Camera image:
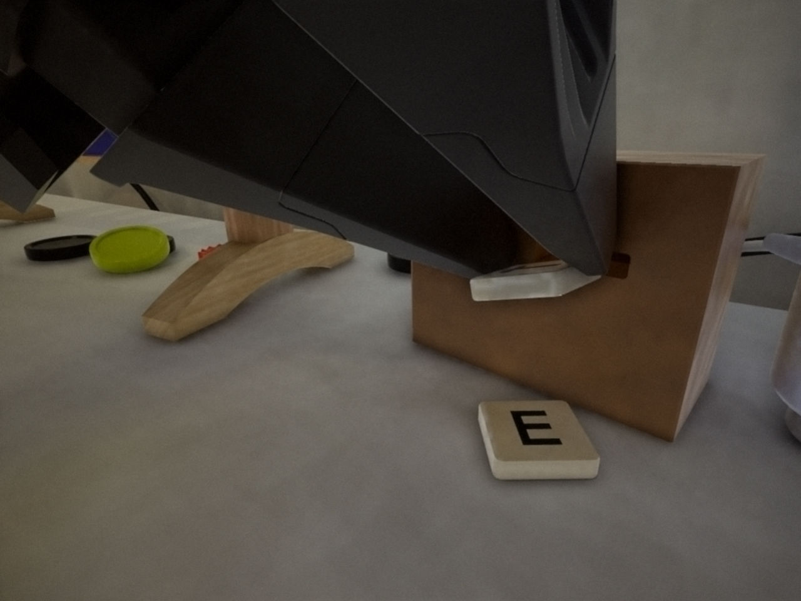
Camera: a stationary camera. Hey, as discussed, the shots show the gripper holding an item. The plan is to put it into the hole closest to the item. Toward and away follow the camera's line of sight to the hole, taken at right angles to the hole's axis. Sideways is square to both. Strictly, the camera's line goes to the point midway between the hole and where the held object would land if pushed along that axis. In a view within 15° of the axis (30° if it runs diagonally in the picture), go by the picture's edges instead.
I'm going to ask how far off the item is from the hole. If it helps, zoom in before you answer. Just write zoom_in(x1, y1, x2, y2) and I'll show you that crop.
zoom_in(460, 150, 670, 360)
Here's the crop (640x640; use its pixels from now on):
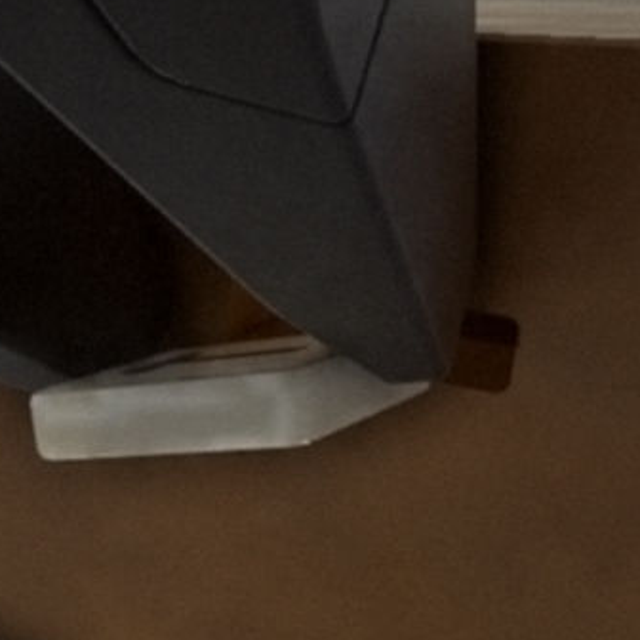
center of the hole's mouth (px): (362, 329)
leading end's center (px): (295, 367)
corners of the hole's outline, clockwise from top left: (231, 269), (521, 317), (508, 396), (224, 339)
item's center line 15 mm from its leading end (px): (187, 406)
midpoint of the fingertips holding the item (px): (251, 356)
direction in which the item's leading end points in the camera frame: [0.69, -0.21, 0.69]
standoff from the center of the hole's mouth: 1.2 mm
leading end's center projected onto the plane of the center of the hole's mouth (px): (303, 363)
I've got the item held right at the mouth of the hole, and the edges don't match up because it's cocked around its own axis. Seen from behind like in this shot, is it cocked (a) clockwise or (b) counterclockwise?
b
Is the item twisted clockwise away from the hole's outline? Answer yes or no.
No
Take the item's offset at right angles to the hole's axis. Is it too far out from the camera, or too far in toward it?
Too far out from the camera, 5.0 mm.
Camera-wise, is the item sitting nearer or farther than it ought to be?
farther
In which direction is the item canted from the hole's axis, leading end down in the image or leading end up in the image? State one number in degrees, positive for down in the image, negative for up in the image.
+4
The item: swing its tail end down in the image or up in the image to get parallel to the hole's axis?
down
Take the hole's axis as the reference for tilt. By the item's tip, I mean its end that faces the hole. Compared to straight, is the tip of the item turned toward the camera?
No
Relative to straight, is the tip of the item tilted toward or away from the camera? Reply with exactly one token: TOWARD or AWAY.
AWAY
